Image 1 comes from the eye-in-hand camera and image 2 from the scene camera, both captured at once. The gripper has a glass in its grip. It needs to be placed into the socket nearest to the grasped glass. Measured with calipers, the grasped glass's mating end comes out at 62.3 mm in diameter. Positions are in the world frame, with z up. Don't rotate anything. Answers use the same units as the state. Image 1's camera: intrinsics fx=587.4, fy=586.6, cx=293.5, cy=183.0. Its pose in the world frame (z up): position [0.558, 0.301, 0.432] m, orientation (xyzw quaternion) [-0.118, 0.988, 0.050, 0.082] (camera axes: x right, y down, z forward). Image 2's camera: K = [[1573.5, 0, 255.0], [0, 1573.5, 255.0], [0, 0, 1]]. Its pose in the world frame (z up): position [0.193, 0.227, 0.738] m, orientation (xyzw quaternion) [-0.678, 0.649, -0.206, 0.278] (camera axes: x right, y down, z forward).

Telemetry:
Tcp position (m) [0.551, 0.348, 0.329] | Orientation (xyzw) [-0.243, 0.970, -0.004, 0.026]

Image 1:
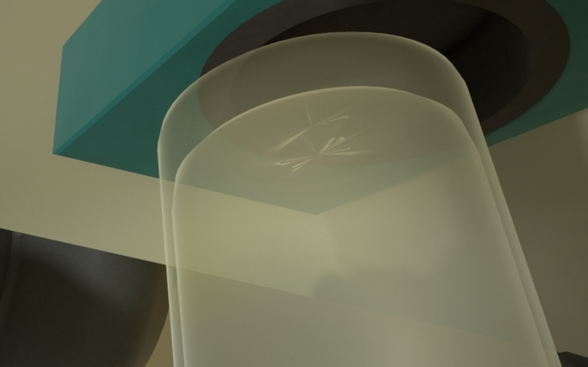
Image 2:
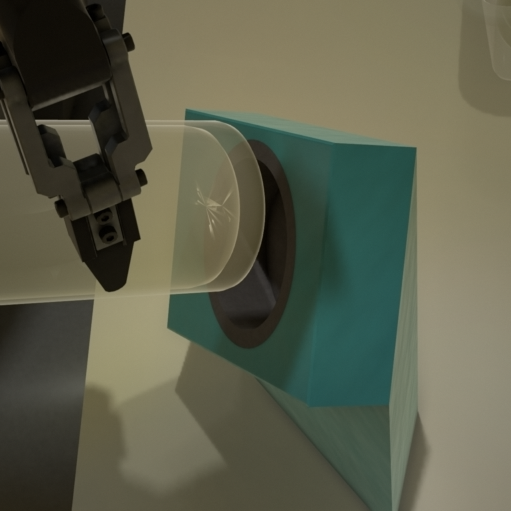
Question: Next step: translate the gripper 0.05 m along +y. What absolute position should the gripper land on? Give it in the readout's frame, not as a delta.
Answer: [0.551, 0.398, 0.329]
